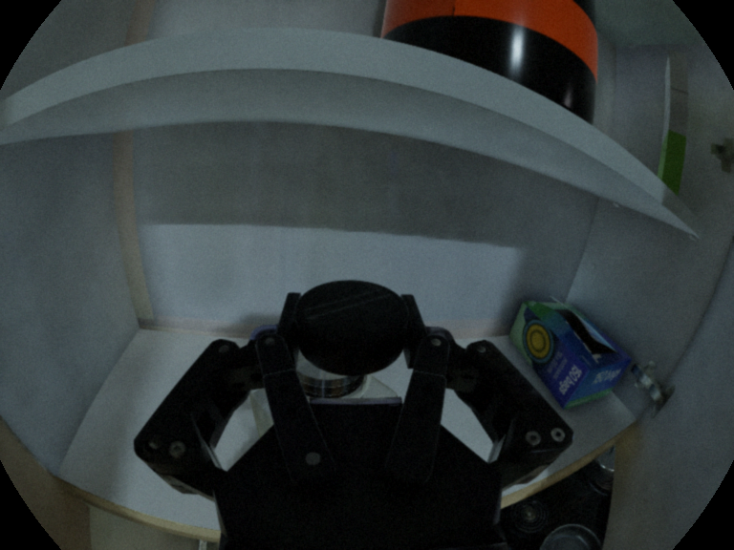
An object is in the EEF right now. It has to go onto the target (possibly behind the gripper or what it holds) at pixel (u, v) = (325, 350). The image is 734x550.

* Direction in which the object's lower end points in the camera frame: [-0.05, 0.89, 0.46]
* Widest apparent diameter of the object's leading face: 107 px
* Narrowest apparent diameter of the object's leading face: 69 px
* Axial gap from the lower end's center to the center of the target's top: 14.5 mm
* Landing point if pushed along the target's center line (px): (348, 358)
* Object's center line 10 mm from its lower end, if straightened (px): (353, 321)
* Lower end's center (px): (350, 337)
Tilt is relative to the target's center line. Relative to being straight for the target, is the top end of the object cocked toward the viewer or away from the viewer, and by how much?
Toward the viewer, 3°
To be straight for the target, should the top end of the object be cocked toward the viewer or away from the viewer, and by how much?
Away from the viewer, 3°
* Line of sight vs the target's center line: 50 deg
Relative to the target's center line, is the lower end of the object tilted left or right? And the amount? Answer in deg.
5 deg right
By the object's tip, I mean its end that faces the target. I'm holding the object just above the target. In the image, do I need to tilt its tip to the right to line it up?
No
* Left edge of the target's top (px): (282, 344)
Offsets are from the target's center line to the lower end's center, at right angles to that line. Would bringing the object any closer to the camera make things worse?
Yes
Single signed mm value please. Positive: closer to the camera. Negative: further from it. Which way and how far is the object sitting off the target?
4.8
